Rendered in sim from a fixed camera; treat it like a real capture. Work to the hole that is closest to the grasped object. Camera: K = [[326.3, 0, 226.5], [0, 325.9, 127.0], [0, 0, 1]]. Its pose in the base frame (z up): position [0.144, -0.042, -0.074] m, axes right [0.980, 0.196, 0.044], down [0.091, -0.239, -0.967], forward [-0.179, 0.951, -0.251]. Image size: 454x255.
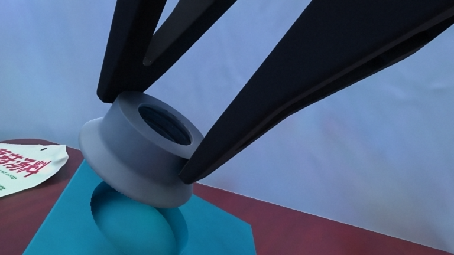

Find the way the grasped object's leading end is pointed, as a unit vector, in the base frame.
[-0.57, -0.04, -0.82]
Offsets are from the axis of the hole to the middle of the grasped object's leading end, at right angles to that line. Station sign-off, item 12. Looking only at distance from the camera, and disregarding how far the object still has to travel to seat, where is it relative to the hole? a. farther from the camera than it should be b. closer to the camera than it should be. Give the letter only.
b
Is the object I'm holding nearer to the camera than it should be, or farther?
It's nearer than it should be.
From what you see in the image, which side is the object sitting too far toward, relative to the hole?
The left
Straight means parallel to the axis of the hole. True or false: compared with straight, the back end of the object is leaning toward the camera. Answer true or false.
false
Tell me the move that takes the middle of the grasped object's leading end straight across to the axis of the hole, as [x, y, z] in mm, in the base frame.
[8.4, 17.0, -5.7]
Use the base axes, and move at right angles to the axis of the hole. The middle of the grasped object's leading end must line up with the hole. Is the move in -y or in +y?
+y
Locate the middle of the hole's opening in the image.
x=143, y=215
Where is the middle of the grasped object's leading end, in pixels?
x=139, y=161
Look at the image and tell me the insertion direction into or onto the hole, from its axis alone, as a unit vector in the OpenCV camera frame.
[-0.59, 0.75, 0.31]
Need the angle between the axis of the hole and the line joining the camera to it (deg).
52
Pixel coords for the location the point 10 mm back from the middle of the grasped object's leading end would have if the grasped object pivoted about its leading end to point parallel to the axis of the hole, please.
x=156, y=136
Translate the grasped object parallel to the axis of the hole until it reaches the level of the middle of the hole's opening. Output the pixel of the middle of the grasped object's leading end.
x=96, y=221
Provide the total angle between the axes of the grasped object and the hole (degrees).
2
